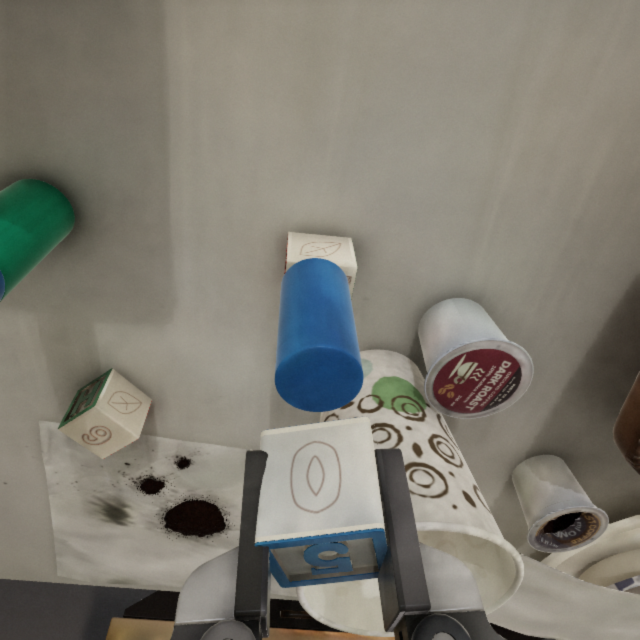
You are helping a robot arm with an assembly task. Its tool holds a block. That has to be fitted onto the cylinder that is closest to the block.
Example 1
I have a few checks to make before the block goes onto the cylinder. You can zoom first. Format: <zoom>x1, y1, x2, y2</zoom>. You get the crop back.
<zoom>130, 250, 510, 630</zoom>
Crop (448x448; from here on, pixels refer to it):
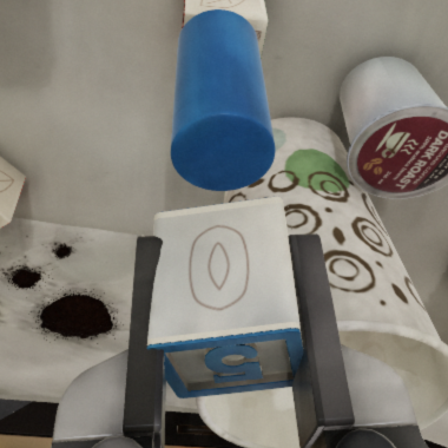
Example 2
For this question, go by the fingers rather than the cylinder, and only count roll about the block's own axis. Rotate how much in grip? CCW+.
-12°
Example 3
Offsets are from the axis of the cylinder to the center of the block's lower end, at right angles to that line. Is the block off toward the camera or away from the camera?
away from the camera
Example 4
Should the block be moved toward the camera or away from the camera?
toward the camera
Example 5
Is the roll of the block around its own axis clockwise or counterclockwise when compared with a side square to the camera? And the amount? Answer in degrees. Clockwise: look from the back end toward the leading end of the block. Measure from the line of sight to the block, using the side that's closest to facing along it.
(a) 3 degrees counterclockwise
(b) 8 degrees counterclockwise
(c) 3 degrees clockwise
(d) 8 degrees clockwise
b
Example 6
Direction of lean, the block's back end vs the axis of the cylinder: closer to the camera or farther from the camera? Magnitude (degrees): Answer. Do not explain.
Farther, 9 degrees
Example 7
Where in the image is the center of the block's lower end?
(227, 238)
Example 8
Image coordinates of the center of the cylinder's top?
(223, 155)
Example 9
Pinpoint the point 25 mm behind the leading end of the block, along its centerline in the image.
(233, 345)
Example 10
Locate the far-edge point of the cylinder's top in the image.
(225, 192)
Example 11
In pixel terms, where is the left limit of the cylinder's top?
(170, 157)
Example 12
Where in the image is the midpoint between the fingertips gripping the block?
(226, 253)
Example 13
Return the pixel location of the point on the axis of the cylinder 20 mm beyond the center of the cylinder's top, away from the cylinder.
(225, 209)
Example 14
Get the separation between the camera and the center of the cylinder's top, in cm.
15.5 cm
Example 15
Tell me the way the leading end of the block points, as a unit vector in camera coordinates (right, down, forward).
[-0.04, -0.69, 0.72]
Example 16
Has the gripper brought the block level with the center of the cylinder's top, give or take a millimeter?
No
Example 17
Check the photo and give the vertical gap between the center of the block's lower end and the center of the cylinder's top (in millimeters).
26.4 mm
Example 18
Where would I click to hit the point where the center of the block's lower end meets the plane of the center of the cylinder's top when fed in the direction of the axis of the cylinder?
(223, 162)
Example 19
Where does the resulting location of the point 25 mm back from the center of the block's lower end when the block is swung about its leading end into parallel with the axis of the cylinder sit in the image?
(232, 337)
